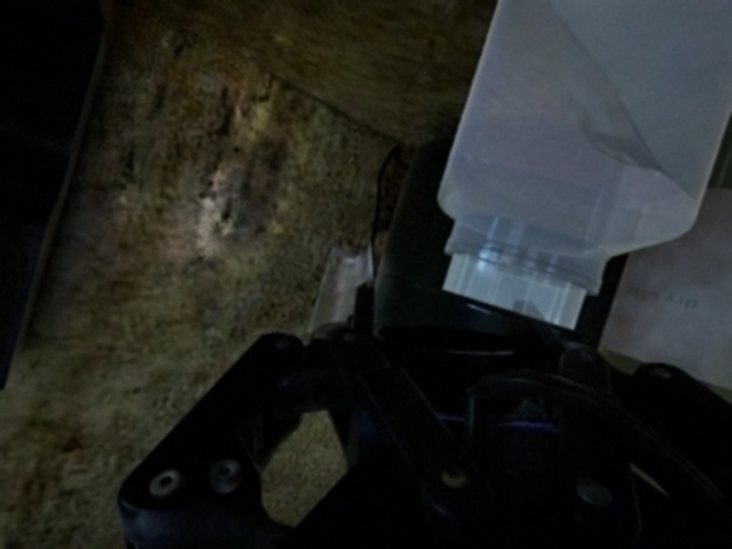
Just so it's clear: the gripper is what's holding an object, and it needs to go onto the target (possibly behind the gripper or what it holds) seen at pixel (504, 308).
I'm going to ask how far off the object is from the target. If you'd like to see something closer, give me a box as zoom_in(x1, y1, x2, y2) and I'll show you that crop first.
zoom_in(310, 170, 680, 540)
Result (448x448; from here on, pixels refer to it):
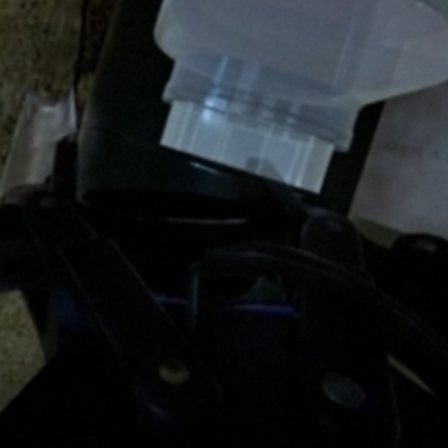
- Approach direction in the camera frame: [0.30, -0.95, -0.03]
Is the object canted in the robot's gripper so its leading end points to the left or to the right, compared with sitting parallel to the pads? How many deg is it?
0°
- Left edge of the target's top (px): [159, 143]
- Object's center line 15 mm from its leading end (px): [162, 252]
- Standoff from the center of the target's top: 15.9 mm
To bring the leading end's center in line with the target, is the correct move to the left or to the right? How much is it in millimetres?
Right, 16.2 mm
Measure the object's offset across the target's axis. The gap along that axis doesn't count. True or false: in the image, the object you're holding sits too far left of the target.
True
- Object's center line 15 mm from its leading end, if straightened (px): [151, 250]
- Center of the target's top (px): [235, 167]
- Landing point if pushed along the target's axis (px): [182, 151]
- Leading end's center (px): [166, 202]
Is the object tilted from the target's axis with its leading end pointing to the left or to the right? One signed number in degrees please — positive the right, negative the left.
-13
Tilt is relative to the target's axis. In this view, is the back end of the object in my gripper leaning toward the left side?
No
